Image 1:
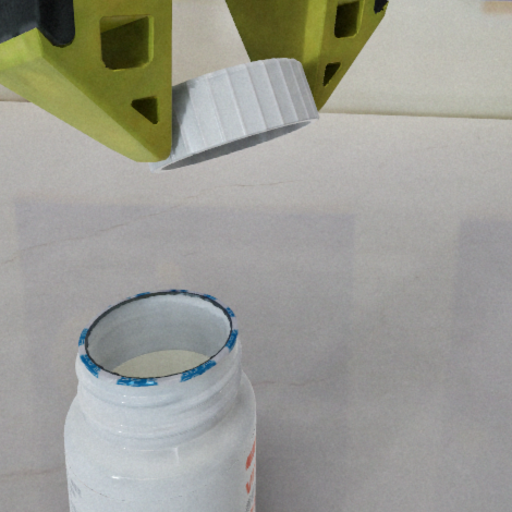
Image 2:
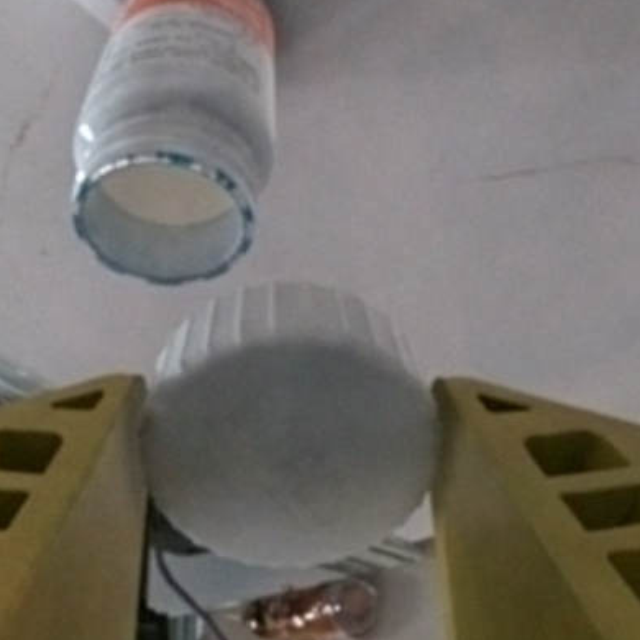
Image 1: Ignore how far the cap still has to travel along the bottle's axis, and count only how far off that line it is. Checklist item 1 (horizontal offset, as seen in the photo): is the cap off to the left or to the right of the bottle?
Right

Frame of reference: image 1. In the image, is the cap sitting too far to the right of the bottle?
Yes

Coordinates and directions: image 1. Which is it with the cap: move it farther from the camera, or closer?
Move it closer to the camera, 14 mm.

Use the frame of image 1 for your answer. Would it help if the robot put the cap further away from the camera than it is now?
No

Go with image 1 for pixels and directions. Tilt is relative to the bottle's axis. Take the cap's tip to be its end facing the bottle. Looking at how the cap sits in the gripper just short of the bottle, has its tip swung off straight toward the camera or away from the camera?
Its tip has swung 23° toward the camera.

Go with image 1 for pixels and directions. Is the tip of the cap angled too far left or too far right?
Too far right

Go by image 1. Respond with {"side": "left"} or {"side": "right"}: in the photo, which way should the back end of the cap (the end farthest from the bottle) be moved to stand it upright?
{"side": "right"}
